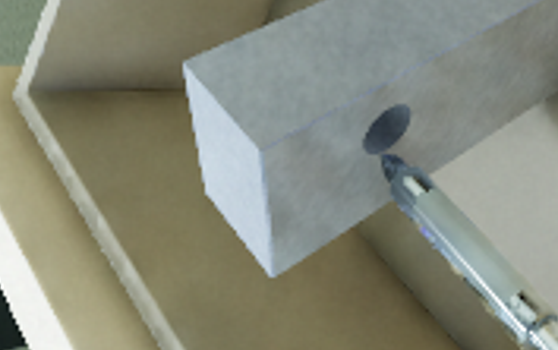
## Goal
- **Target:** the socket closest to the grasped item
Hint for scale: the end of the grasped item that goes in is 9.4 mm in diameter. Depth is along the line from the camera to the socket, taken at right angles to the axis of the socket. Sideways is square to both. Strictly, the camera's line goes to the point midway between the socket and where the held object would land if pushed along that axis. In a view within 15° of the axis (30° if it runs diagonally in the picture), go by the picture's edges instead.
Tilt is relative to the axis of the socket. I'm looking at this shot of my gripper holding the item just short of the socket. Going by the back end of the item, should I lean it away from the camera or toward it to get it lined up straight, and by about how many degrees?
Away from the camera, 12.4°

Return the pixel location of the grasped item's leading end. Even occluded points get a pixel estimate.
(381, 155)

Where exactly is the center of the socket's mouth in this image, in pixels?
(387, 129)

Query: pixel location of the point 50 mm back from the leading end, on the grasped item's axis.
(514, 302)

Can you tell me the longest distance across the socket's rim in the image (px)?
62 px

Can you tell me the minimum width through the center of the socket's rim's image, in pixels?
31 px

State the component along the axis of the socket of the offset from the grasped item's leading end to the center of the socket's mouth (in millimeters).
3 mm

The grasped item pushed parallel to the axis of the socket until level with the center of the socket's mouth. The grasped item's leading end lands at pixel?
(374, 148)

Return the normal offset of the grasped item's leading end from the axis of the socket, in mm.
6 mm
